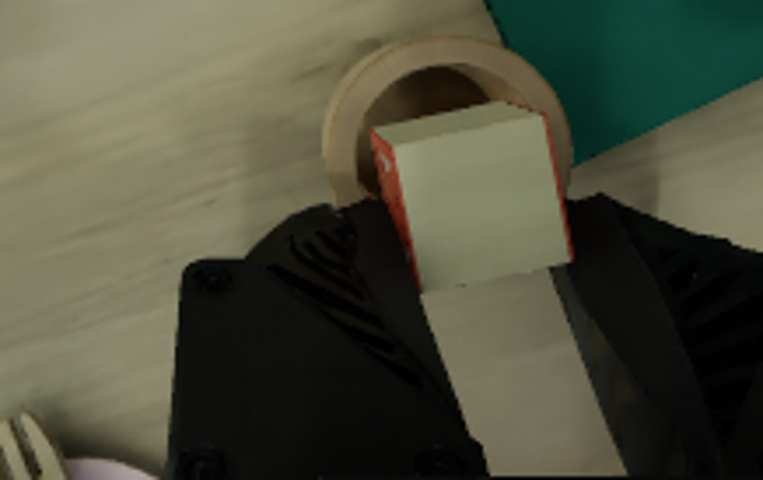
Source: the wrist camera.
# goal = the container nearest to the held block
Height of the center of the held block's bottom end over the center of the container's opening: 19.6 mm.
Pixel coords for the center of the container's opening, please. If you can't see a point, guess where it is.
(449, 157)
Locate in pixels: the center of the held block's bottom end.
(450, 178)
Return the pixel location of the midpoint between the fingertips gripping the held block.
(463, 191)
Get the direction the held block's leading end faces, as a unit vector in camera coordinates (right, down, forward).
[0.00, -0.09, 1.00]
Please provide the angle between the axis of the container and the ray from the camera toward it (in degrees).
10
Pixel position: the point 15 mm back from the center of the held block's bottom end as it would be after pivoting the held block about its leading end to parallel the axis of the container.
(461, 188)
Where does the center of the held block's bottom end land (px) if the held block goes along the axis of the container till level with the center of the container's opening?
(437, 168)
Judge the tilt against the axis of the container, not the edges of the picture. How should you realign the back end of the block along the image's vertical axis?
Tilt it up
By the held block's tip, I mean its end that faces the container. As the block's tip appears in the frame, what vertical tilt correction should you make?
Tip tilted down
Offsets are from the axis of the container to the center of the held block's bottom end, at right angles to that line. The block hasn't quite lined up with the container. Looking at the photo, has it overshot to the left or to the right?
It has overshot to the left.
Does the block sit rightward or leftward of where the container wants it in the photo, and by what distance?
Leftward, 2.8 mm
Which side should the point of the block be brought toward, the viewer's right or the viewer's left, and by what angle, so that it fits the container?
The viewer's right, 4°
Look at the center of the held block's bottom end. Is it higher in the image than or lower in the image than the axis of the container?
lower
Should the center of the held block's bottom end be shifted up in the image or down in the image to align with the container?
up
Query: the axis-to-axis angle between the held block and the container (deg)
4
